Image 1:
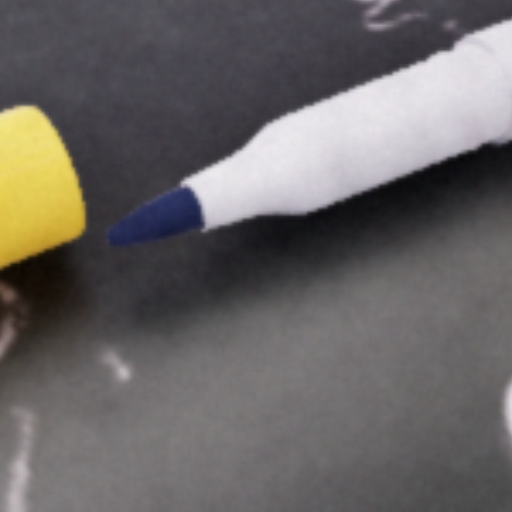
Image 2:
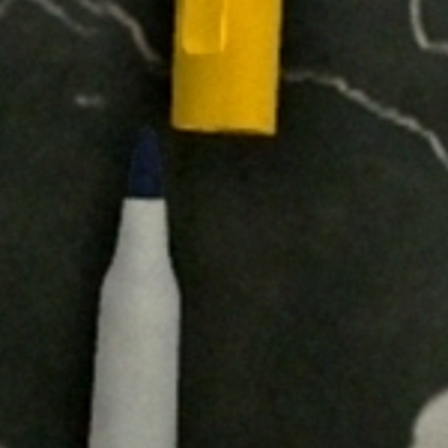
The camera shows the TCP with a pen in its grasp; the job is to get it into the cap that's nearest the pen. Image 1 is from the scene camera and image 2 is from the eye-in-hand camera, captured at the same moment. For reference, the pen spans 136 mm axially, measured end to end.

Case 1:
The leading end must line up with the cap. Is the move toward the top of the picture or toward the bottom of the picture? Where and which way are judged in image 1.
Up
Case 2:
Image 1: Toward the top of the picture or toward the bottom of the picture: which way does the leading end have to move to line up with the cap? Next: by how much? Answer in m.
0.006 m up
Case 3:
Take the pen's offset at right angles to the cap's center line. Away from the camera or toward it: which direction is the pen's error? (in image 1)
Toward the camera.
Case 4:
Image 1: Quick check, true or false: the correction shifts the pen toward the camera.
False
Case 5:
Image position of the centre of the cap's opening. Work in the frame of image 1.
(53, 171)
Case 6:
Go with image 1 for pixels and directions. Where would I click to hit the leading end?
(106, 240)
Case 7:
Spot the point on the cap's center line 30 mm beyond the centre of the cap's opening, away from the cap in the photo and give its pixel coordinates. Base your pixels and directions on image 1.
(367, 59)
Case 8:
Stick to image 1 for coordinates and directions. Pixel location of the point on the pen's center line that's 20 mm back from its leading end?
(323, 154)
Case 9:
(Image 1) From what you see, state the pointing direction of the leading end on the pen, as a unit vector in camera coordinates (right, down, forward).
[-0.80, 0.39, -0.46]
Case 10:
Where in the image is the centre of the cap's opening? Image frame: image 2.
(222, 129)
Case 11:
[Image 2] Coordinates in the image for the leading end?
(148, 127)
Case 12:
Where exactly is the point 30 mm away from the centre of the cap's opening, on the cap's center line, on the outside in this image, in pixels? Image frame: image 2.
(208, 436)
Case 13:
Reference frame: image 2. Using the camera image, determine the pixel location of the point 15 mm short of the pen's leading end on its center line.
(141, 274)
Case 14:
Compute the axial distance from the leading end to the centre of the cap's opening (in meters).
0.000
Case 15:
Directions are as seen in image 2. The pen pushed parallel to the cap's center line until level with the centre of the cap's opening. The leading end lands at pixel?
(148, 123)
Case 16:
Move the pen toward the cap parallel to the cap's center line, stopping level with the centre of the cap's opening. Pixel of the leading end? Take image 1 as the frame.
(101, 242)
